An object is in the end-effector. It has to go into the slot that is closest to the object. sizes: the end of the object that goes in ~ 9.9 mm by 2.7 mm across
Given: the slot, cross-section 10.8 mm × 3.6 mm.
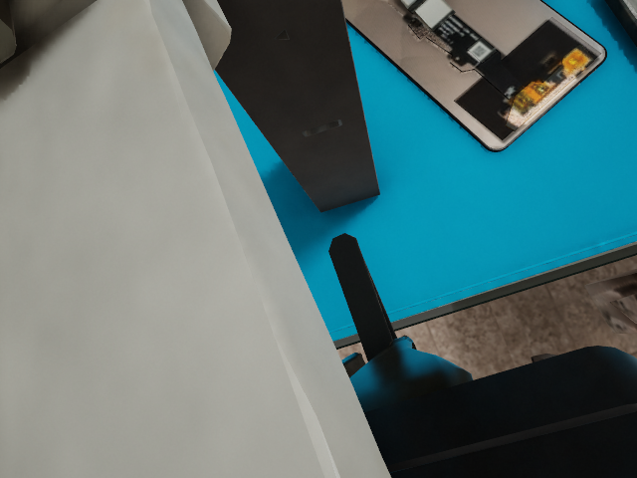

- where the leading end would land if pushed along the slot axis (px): (311, 131)
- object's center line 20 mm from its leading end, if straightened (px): (357, 300)
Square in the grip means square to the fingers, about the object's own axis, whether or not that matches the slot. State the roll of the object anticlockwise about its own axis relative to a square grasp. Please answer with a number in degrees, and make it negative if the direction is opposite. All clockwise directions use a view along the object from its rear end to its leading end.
6
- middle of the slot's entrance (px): (322, 128)
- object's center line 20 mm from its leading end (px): (364, 298)
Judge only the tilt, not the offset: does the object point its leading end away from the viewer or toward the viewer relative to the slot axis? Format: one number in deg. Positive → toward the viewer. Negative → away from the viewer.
6
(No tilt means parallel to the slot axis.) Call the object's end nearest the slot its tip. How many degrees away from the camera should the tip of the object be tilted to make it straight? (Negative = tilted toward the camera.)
6°
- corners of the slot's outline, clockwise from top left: (304, 131), (337, 120), (339, 125), (307, 136)
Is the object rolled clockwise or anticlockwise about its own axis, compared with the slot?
anticlockwise
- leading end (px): (339, 234)
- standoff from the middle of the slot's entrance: 35 mm
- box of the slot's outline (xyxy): [304, 120, 339, 136]
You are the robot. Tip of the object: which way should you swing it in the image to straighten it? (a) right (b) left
a
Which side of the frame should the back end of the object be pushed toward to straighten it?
Left
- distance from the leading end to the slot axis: 3 mm
